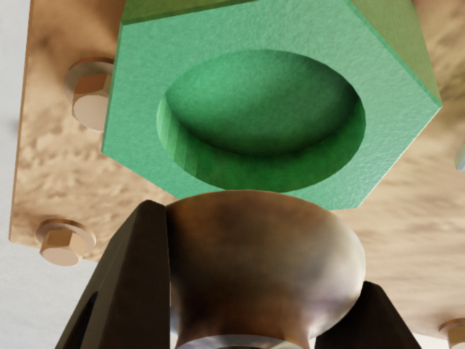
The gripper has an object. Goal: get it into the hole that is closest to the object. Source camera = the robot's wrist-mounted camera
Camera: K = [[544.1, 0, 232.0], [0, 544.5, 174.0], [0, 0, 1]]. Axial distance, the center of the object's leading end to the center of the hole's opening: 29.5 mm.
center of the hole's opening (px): (260,132)
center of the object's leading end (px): (245,255)
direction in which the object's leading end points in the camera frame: [0.04, -0.76, 0.64]
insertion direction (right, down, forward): [0.05, -0.78, 0.62]
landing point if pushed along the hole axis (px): (249,137)
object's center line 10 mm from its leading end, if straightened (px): (243,305)
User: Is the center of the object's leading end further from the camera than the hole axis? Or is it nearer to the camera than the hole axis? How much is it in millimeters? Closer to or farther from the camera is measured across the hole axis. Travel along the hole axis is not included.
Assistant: further, 1.8 mm
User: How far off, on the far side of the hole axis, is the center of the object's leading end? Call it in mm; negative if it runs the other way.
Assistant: 1.8
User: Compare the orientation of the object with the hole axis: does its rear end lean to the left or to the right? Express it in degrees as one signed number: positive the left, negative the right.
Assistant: -0.6
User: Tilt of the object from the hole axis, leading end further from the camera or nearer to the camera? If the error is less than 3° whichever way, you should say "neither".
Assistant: neither
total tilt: 1.5°
